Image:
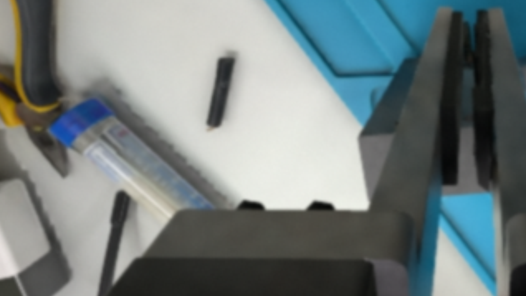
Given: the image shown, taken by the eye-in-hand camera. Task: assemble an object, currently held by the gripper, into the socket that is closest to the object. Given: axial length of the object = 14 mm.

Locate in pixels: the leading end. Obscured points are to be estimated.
[470, 68]
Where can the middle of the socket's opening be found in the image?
[474, 117]
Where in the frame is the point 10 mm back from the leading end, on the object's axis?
[466, 35]
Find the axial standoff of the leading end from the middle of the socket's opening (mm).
15.8 mm
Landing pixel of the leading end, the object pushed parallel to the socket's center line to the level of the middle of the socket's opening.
[476, 119]
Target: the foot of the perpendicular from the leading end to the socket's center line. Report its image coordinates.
[468, 66]
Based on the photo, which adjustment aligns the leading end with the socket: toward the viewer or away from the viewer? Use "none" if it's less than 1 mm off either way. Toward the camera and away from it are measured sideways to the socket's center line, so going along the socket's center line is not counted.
away
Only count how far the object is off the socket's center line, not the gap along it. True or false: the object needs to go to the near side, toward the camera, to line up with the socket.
False
